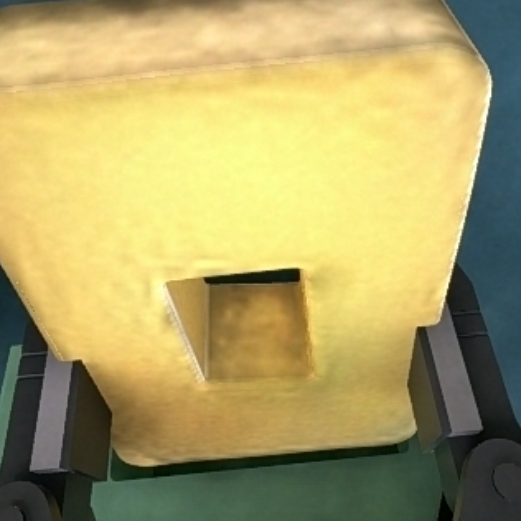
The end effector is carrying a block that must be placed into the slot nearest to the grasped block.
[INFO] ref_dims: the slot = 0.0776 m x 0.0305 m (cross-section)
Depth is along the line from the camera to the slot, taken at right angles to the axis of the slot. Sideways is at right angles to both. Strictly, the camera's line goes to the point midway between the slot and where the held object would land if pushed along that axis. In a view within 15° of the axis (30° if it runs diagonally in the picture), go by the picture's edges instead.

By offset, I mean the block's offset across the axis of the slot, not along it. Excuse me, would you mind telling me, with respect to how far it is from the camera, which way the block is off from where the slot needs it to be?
Too near the camera

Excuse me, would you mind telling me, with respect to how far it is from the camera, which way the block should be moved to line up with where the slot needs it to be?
Farther from the camera

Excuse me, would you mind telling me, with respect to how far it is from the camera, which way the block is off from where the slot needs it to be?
Too near the camera

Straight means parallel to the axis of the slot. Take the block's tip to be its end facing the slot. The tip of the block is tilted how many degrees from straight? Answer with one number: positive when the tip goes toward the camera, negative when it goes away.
+7°

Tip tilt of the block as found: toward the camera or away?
As found, the tip is tilted 7° toward the camera.

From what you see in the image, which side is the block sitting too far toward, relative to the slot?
The right

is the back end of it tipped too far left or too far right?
right

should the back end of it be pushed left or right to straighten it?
left

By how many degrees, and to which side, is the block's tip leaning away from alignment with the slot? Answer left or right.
8 degrees, left
